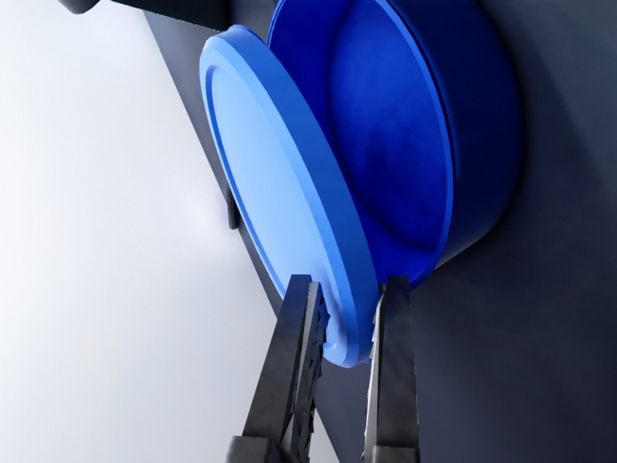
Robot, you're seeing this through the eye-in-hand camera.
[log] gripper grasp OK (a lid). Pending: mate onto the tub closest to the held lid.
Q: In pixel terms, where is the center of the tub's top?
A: (339, 139)
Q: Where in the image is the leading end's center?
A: (294, 200)
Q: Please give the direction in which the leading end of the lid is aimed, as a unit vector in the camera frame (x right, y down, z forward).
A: [0.89, -0.38, 0.23]
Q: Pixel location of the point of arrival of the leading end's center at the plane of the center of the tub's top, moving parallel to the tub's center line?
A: (345, 183)
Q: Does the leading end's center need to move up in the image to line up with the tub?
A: yes
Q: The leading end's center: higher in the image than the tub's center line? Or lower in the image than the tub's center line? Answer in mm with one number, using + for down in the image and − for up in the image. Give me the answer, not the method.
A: 12
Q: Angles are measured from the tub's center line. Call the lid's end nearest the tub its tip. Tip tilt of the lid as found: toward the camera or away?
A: As found, the tip is tilted 10° toward the camera.
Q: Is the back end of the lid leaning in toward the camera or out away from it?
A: away
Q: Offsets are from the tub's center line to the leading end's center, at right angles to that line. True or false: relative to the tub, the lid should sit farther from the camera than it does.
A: False
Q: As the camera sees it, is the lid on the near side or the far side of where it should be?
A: the far side
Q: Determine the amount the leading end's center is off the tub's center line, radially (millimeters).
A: 13 mm
